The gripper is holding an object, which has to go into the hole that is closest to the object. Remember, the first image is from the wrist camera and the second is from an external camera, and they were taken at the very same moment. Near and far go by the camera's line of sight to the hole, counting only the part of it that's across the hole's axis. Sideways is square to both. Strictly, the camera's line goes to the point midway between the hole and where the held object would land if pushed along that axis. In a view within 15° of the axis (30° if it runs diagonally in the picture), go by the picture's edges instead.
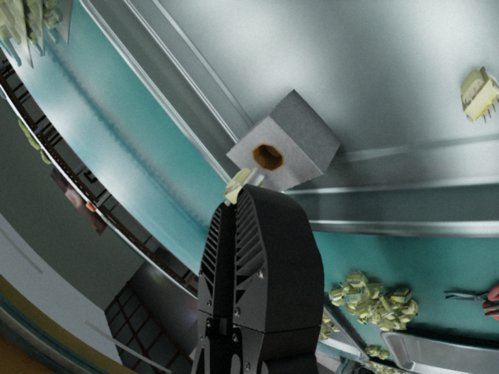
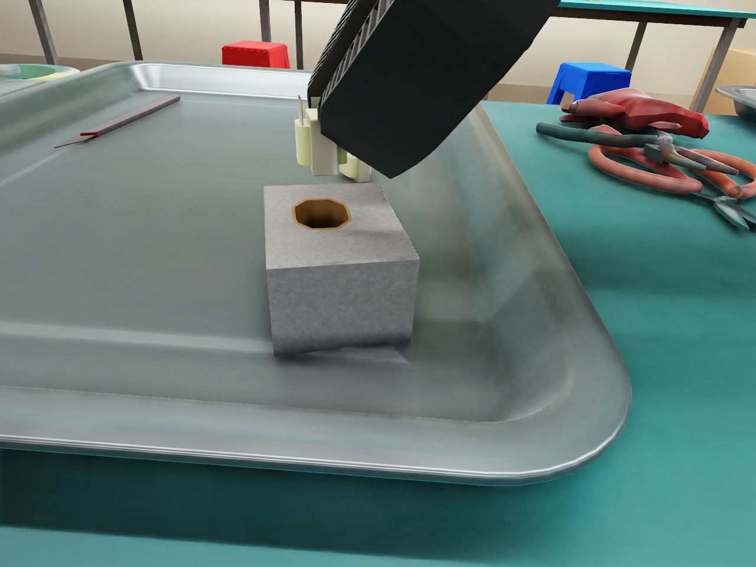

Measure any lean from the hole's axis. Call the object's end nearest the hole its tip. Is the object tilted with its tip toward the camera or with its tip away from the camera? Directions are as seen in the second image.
It's tilted 4.9° with its tip toward the camera.

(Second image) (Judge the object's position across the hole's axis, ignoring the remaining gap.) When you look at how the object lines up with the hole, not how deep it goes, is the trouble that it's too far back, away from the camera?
No

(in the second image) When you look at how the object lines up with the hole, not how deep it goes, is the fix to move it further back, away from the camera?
Yes
